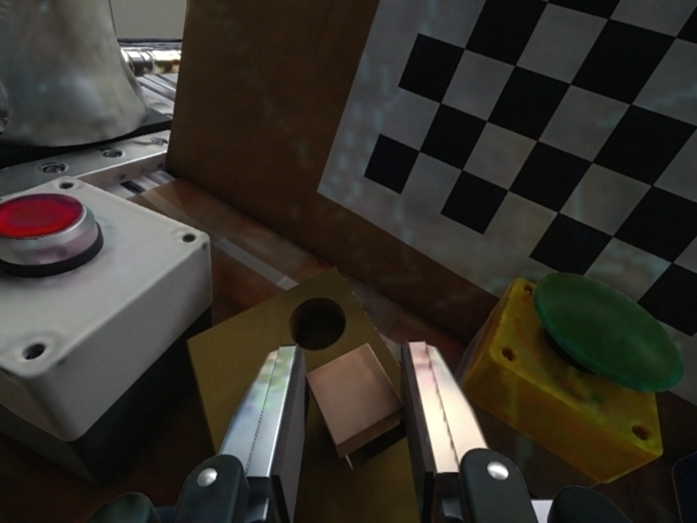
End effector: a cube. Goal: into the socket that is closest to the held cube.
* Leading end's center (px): (355, 409)
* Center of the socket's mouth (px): (366, 416)
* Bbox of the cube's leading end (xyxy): [312, 366, 400, 459]
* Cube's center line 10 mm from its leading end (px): (354, 400)
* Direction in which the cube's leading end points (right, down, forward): [0.04, 0.59, 0.81]

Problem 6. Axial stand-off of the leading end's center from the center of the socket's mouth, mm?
Unclear from nearly end-on: roughly 0 to 10 mm. A look from the side would help.
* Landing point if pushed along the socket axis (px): (356, 413)
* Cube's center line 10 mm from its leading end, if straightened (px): (351, 400)

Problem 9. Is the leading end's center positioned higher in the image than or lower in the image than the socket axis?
Higher

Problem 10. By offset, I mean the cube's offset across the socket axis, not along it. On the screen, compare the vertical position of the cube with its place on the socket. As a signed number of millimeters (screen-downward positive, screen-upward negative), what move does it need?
+0.9 mm

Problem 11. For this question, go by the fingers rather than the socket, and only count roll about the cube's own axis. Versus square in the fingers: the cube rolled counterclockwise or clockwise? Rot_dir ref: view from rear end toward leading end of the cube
Counterclockwise

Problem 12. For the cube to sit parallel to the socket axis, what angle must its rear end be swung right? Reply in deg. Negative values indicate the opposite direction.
-4

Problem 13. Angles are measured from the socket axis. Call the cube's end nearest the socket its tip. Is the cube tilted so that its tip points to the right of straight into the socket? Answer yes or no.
no

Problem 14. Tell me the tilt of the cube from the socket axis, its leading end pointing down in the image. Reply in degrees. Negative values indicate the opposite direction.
0
